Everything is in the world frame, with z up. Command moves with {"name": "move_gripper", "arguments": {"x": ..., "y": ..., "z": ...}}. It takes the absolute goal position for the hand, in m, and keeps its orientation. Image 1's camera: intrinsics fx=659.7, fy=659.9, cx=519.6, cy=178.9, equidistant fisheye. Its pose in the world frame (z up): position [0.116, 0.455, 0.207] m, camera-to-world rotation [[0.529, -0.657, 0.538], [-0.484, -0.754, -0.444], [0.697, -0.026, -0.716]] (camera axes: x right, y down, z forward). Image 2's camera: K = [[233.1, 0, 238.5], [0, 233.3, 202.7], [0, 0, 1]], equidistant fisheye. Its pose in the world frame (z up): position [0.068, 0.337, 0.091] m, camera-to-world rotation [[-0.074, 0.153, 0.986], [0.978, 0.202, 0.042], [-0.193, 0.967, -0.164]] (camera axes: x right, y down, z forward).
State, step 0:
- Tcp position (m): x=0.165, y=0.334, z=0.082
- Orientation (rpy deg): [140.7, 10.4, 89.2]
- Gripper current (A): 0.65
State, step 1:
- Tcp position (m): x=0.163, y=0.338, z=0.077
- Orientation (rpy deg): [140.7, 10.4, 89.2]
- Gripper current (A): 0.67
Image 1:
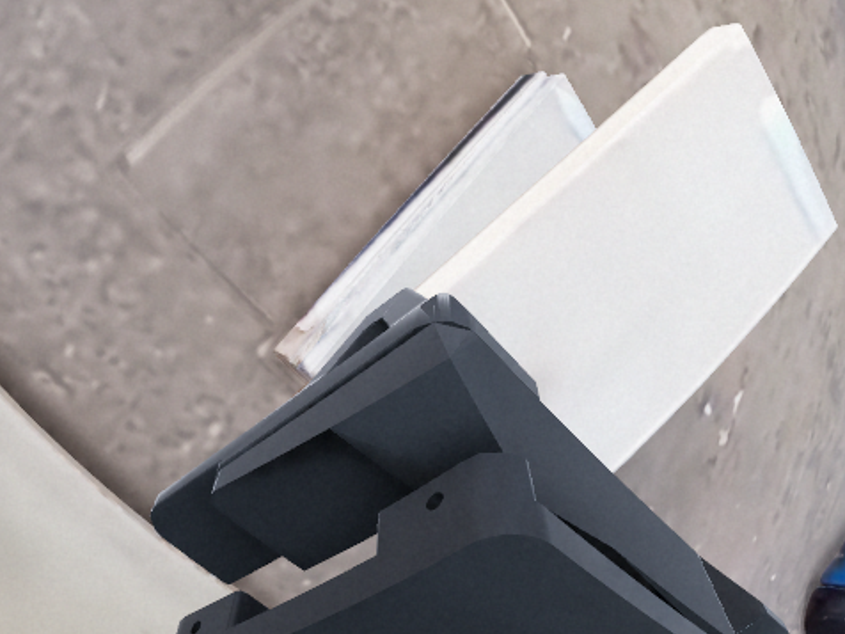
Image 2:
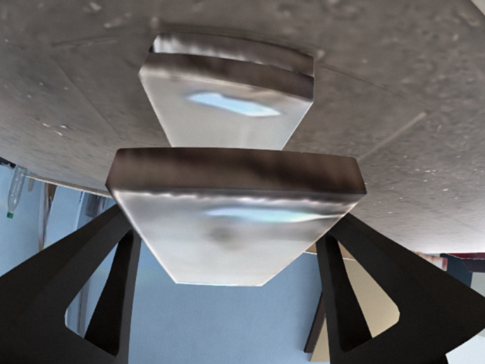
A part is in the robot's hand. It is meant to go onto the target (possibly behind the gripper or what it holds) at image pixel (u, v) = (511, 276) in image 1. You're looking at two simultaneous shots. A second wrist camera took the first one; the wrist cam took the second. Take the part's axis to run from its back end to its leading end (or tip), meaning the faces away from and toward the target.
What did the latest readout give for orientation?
[140.7, 10.4, 89.2]
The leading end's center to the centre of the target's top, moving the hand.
{"name": "move_gripper", "arguments": {"x": 0.180, "y": 0.323, "z": 0.018}}
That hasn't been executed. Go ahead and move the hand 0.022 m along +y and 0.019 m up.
{"name": "move_gripper", "arguments": {"x": 0.163, "y": 0.360, "z": 0.096}}
